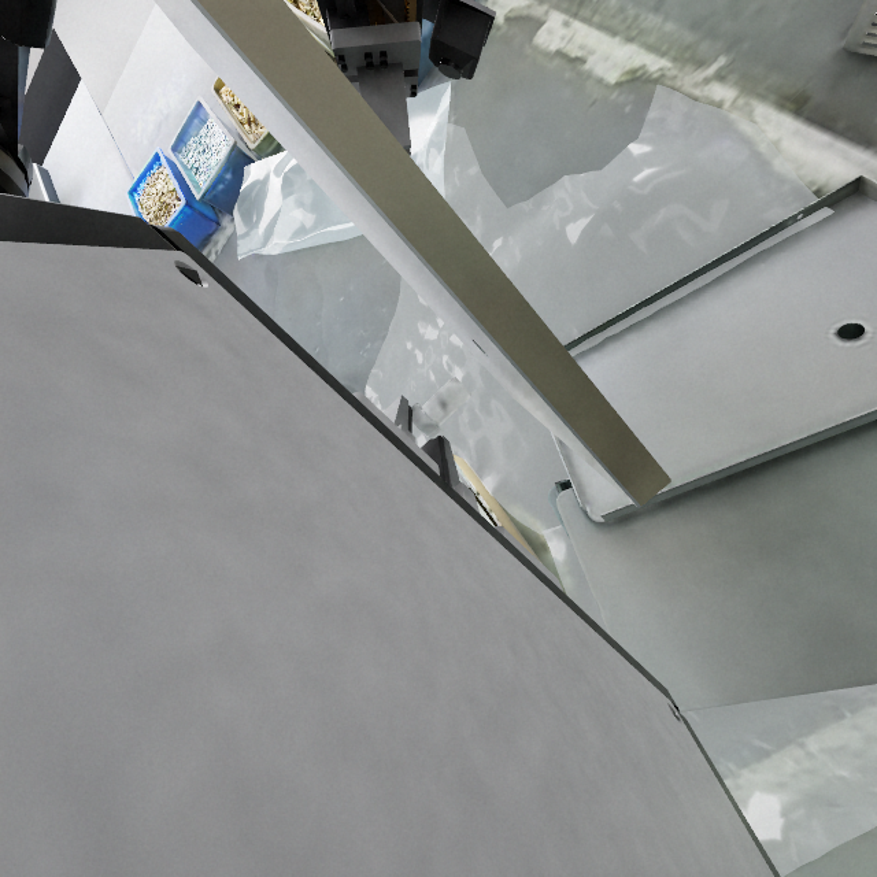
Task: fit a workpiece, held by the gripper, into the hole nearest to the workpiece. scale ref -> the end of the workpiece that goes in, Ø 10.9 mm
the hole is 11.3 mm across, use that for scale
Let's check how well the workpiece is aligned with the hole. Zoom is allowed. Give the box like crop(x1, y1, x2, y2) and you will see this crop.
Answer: crop(400, 320, 540, 460)
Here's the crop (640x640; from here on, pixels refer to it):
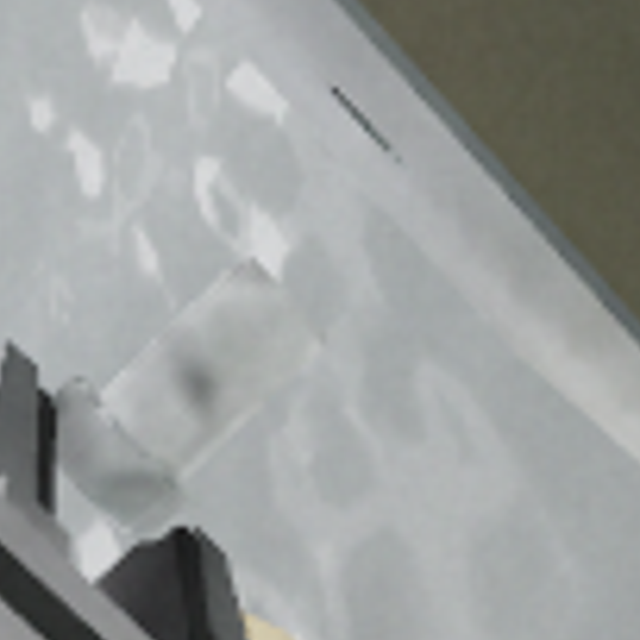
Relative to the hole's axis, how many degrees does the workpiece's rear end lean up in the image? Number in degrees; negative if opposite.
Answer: 0
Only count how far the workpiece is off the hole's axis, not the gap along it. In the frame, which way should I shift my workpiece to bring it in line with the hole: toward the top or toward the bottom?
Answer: top
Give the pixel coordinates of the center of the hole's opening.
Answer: (372, 131)
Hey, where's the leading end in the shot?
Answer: (290, 295)
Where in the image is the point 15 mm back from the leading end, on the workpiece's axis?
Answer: (168, 411)
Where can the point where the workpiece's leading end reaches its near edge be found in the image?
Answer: (291, 296)
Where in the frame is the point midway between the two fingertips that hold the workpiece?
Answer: (68, 498)
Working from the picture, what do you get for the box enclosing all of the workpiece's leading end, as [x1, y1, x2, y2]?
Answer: [248, 251, 332, 340]
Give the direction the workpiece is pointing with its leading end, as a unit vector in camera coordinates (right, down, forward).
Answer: [0.72, -0.68, -0.12]
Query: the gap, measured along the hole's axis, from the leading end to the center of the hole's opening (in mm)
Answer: 15.0
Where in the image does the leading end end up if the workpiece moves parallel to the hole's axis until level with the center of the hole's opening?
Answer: (413, 177)
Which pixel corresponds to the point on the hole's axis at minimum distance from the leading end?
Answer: (247, 252)
